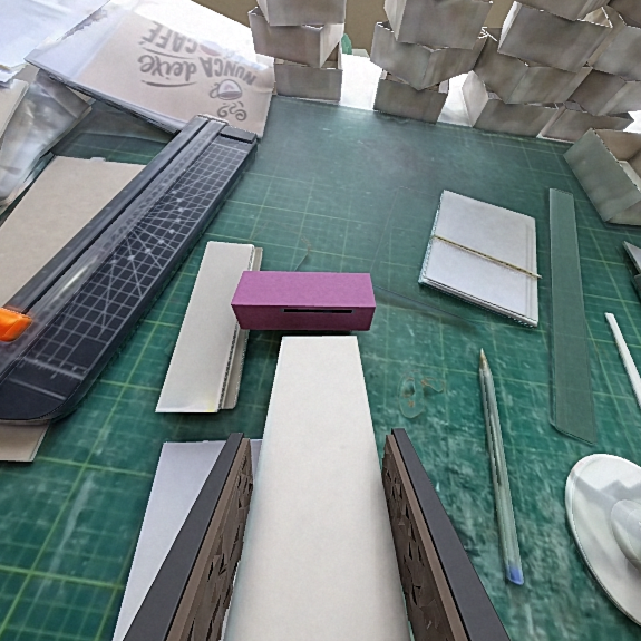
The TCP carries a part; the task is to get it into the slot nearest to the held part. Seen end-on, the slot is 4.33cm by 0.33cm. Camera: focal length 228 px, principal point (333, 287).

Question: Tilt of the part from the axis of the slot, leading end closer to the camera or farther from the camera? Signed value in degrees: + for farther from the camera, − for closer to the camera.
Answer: 14
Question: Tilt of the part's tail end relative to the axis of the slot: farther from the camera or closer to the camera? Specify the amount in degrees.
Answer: Closer, 14°
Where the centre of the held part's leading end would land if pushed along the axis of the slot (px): (320, 312)
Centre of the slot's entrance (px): (317, 310)
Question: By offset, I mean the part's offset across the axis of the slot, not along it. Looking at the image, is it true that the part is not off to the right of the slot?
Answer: No
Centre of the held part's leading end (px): (319, 336)
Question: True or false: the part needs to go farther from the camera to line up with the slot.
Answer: False
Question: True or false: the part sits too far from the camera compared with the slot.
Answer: True
